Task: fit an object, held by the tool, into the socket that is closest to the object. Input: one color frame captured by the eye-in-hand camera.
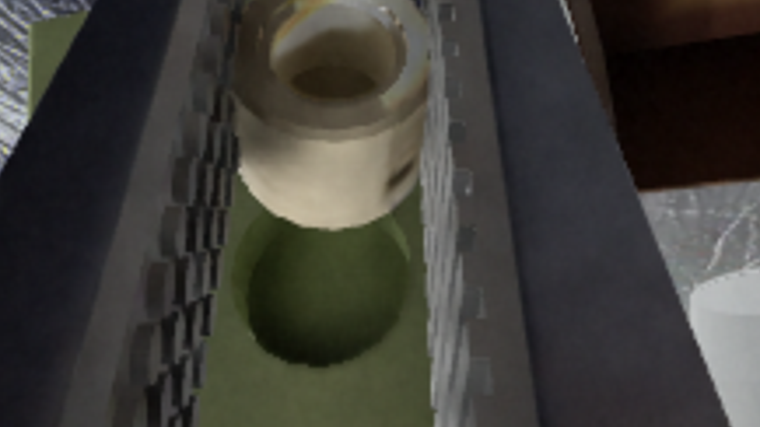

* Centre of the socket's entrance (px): (320, 270)
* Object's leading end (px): (331, 147)
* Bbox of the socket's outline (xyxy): [231, 185, 410, 365]
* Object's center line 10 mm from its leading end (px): (332, 89)
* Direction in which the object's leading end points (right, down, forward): [-0.03, 0.68, 0.74]
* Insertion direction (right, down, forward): [0.10, 0.58, 0.81]
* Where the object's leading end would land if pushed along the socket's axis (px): (359, 246)
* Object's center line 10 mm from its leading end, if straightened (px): (317, 100)
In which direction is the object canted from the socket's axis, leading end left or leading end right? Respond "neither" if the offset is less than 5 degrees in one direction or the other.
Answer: Left
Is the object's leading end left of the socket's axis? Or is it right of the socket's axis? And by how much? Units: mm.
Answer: 5.7 mm right
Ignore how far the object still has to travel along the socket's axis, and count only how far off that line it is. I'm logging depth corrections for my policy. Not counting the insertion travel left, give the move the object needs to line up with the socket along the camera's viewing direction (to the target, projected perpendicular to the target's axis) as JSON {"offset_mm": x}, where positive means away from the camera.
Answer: {"offset_mm": -1.1}
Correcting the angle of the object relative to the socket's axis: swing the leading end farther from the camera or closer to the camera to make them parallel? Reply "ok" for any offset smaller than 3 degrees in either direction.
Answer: Farther
